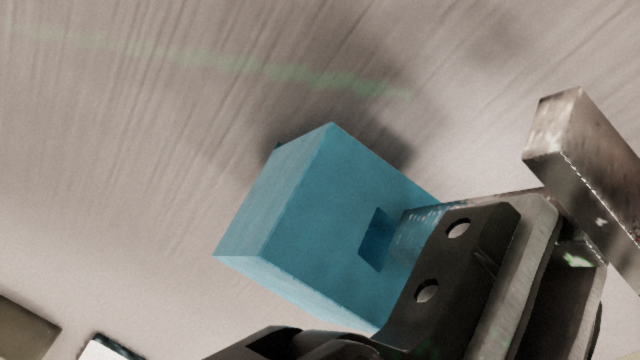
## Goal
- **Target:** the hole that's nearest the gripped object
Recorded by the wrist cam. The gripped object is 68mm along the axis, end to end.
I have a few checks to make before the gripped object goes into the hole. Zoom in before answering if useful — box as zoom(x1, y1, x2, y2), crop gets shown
zoom(320, 190, 450, 320)
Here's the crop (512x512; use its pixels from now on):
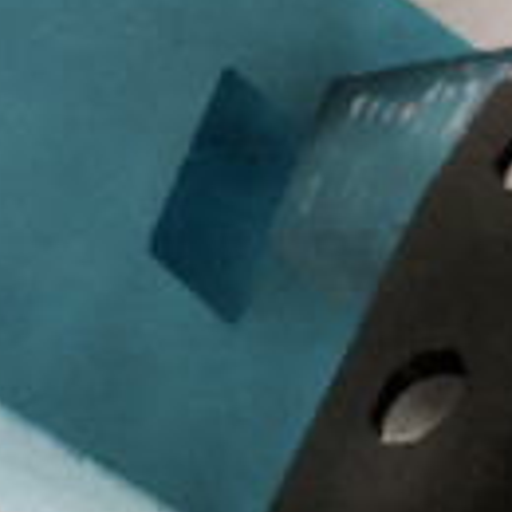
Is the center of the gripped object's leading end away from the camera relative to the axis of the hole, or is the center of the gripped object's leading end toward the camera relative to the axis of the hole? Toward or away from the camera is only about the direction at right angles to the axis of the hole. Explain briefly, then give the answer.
Leading end at [331, 193], hole at [231, 195]
Gap along the axis ≈ 5.1 mm
Pushed straight in, it lands at [291, 195]
Its miss has a component of 59.9 px away from the camera
Scale that way ≈ 11.83 px/mm
Offset = 59.9 / 11.83 = 5.1 mm
=> away
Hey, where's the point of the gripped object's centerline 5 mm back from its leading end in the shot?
[377, 189]
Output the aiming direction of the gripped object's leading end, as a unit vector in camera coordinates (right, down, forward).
[-0.50, 0.14, 0.86]
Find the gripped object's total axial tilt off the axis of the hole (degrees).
5
